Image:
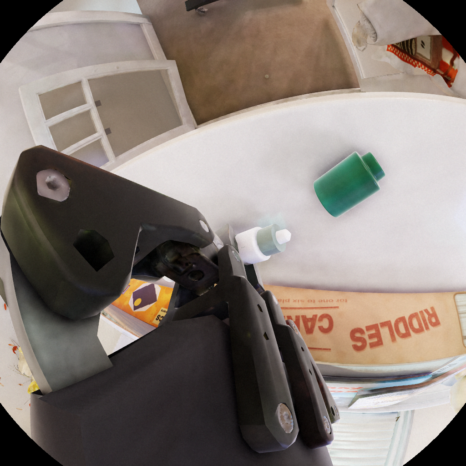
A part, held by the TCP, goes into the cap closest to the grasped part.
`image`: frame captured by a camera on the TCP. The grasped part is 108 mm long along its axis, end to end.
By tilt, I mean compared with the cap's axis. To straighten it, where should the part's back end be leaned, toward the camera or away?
It should be leaned away from the camera.

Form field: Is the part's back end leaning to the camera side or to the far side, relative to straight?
The back end leans 9° to the camera side.

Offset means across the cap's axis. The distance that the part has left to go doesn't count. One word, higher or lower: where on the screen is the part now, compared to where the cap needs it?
lower

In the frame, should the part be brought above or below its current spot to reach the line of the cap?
Above

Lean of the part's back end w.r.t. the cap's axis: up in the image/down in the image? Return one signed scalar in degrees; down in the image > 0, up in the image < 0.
-12

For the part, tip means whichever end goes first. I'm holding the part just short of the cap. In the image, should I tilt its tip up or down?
Up
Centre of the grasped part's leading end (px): (291, 233)
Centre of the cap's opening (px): (326, 199)
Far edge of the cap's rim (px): (330, 196)
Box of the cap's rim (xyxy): [314, 182, 337, 216]
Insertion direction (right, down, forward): [0.55, -0.44, -0.71]
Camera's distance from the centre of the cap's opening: 8.9 cm
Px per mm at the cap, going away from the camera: 0.7
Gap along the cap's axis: 22.9 mm
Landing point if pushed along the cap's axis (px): (330, 209)
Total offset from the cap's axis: 5.7 mm
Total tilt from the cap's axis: 15 degrees
